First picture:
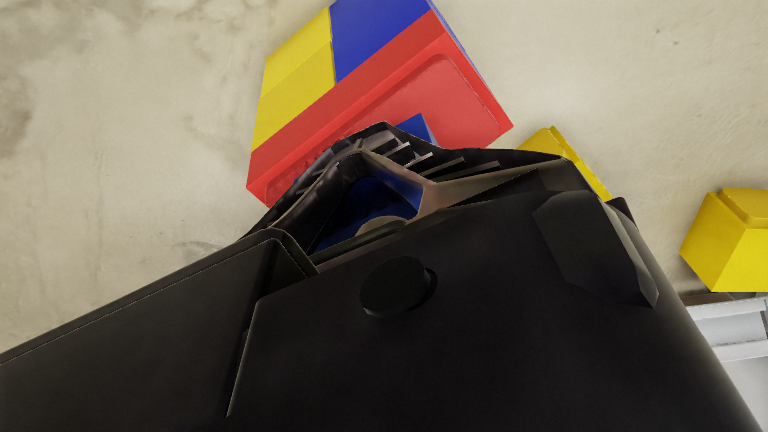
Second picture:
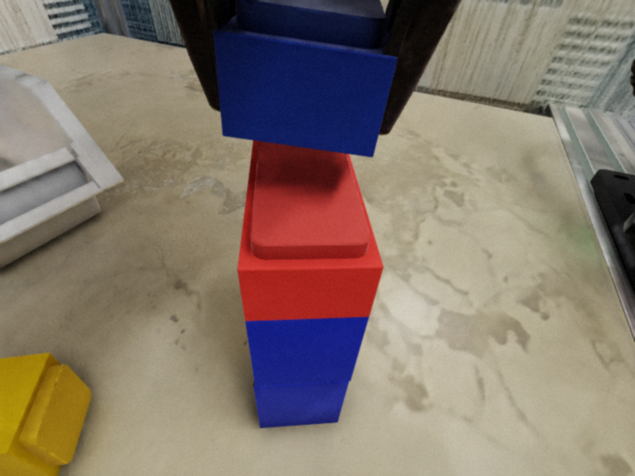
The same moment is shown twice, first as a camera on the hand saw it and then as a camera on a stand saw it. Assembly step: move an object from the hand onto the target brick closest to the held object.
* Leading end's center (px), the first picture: x=389, y=200
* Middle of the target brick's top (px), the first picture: x=381, y=166
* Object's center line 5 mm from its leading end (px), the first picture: x=391, y=212
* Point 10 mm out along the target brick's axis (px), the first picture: x=385, y=188
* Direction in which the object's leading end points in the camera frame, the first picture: [-0.09, -0.54, 0.84]
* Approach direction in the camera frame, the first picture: [-0.11, -0.57, 0.81]
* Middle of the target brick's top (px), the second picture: x=304, y=170
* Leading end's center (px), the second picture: x=306, y=116
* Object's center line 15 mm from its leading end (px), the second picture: x=312, y=48
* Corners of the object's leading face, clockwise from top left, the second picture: x=255, y=84, x=369, y=101, x=373, y=157, x=222, y=136
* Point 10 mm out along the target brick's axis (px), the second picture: x=306, y=136
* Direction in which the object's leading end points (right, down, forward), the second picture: [-0.11, 0.73, 0.68]
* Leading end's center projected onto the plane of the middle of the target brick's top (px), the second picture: x=304, y=171
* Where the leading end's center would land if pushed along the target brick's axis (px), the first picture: x=382, y=166
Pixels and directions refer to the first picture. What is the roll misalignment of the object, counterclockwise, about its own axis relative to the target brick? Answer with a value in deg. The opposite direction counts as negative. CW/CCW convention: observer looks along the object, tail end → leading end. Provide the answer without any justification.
-10
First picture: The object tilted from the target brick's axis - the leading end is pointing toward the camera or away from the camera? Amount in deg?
3° away
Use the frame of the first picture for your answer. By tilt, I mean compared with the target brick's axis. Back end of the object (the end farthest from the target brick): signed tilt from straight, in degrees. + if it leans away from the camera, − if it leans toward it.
-3°
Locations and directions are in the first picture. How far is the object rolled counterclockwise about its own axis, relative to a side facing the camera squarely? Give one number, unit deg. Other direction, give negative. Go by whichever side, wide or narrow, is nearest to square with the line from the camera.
19
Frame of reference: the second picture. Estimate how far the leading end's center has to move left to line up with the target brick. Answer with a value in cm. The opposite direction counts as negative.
-0.01
